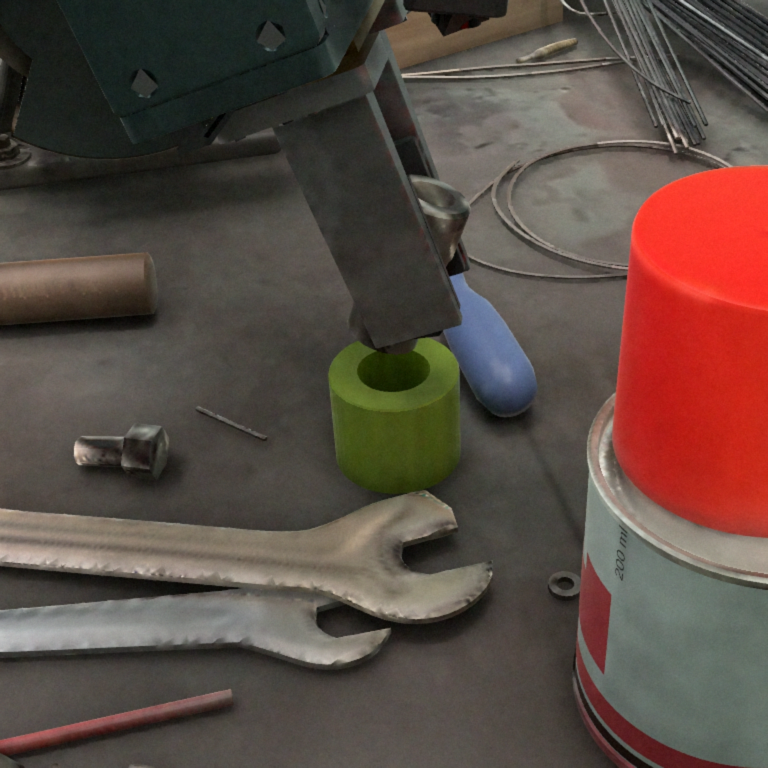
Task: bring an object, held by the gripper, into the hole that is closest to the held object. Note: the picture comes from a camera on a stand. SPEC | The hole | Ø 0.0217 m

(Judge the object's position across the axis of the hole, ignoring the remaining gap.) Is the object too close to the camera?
Yes.
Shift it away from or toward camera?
Away
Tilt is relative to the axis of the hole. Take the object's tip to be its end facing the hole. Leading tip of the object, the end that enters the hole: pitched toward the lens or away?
Toward the lens
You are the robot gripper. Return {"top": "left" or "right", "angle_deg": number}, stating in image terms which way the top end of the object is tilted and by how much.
{"top": "right", "angle_deg": 21}
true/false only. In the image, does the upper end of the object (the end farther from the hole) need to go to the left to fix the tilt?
true
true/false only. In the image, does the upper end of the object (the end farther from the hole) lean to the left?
false
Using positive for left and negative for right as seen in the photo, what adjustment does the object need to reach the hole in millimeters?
-2.7 mm
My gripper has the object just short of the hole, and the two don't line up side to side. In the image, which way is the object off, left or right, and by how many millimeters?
Left, 2.7 mm
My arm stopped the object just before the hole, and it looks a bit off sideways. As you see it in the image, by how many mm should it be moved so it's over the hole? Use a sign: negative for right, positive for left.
-2.7 mm
